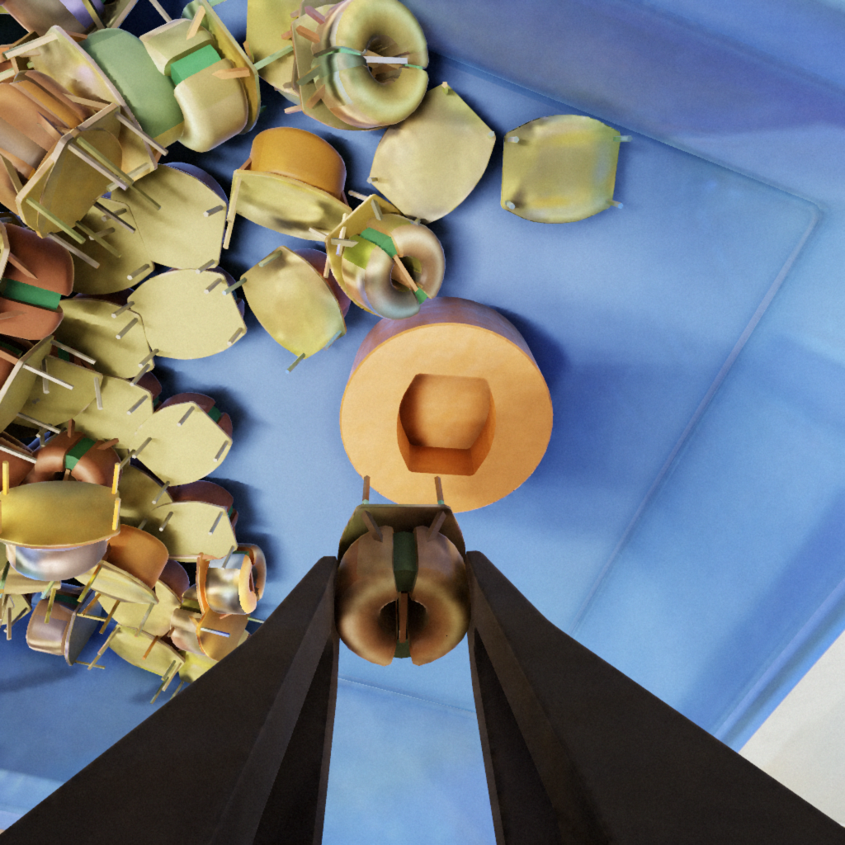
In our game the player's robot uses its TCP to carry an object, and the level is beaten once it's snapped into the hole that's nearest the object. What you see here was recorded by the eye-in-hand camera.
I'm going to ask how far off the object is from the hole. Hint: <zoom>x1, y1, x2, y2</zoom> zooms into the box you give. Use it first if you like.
<zoom>170, 280, 620, 730</zoom>
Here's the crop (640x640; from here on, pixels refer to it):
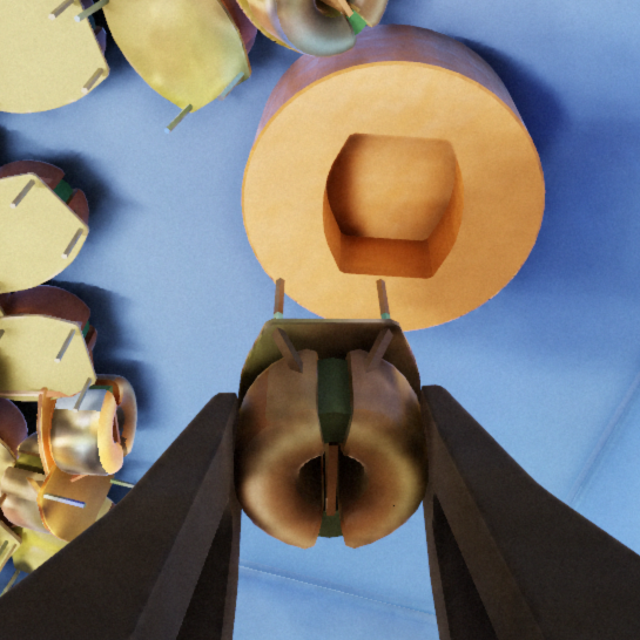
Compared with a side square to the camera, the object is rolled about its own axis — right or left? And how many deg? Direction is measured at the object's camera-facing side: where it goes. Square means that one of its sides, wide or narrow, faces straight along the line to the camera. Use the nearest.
3° right
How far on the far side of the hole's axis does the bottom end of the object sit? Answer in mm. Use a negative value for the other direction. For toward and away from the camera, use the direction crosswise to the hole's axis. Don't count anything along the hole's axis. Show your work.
Leading end at (328, 354), hole at (392, 209)
Gap along the axis ≈ 49.0 mm
Pushed straight in, it lands at (336, 216)
Its miss has a component of 6.9 px to the far side
Scale that way ≈ 4.08 px/mm
Offset = 6.9 / 4.08 = 1.7 mm
=> 1.7
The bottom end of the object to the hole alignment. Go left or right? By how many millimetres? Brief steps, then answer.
Leading end at (328, 354), hole at (392, 209)
Gap along the axis ≈ 49.0 mm
Pushed straight in, it lands at (336, 216)
Its miss has a component of 56.1 px left
Scale that way ≈ 4.6 px/mm
Offset = 56.1 / 4.6 = 12.2 mm
=> 12.2 mm right
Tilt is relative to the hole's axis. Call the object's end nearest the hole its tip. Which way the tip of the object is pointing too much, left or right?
It points too much to the left.
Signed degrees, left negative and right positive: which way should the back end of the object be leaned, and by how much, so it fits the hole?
-3°
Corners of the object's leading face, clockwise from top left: (276, 277), (384, 278), (374, 423), (276, 423)
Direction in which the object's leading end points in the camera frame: [-0.05, -0.44, 0.90]
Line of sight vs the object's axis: 37°
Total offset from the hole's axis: 12.3 mm
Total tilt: 3°
